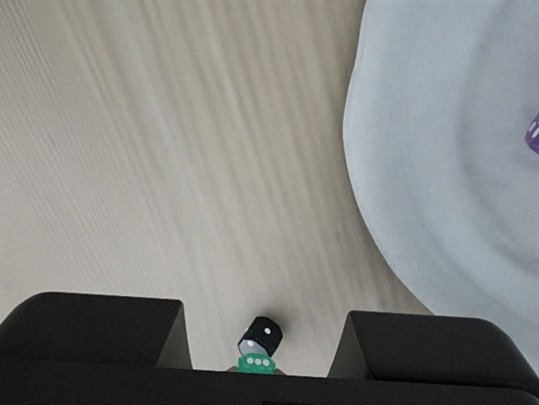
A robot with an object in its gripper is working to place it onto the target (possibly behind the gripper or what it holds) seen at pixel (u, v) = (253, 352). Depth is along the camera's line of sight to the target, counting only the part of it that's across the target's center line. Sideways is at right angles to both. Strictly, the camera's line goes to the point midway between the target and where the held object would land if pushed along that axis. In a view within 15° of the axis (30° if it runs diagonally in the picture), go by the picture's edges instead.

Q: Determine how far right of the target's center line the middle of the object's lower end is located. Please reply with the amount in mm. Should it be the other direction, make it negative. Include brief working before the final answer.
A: Leading end at [255, 362], target at [253, 352]
Gap along the axis ≈ 4.4 mm
Pushed straight on, it lands at [260, 354]
Its miss has a component of 7.1 px right
Scale that way ≈ 2.53 px/mm
Offset = 7.1 / 2.53 = 2.8 mm
So: 2.8
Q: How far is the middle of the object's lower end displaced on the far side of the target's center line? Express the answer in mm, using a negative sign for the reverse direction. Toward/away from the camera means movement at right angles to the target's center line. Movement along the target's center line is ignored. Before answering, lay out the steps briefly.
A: Leading end at [255, 362], target at [253, 352]
Gap along the axis ≈ 4.4 mm
Pushed straight on, it lands at [260, 354]
Its miss has a component of 1.9 px closer to the camera
Scale that way ≈ 1.65 px/mm
Offset = 1.9 / 1.65 = 1.2 mm
So: -1.2
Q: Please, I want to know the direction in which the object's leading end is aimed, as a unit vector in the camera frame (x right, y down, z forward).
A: [0.03, -0.59, 0.81]
